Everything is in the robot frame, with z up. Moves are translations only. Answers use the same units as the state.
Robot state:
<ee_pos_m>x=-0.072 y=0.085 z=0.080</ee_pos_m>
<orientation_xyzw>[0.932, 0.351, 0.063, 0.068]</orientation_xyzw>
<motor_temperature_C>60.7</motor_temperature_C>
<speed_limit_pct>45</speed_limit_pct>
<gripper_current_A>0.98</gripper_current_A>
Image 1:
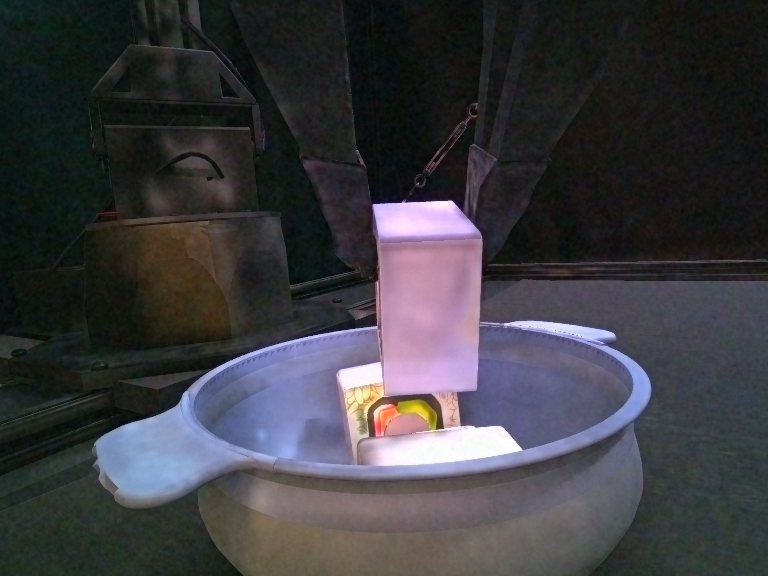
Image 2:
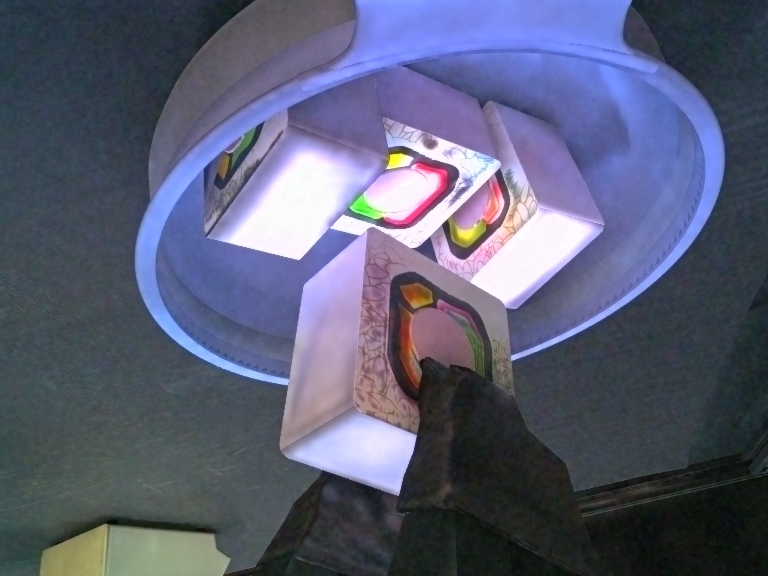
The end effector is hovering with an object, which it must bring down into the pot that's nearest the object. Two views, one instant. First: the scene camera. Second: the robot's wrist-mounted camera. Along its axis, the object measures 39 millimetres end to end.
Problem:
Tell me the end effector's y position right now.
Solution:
0.085
